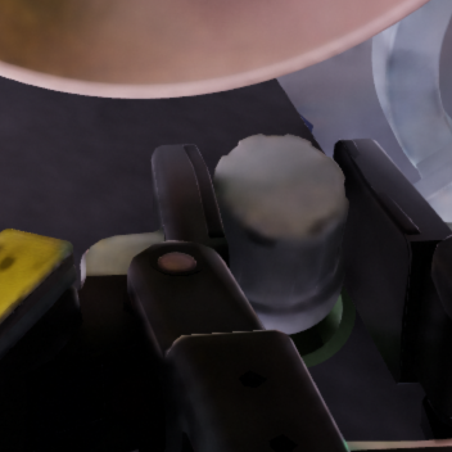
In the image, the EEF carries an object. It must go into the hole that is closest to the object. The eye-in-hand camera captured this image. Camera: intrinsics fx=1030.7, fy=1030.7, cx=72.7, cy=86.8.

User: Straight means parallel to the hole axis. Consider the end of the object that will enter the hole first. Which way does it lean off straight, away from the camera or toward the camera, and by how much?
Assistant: Away from the camera, 16°
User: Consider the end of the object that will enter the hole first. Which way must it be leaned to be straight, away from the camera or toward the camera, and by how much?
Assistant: Toward the camera, 16°
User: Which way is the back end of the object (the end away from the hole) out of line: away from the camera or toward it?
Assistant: Toward it
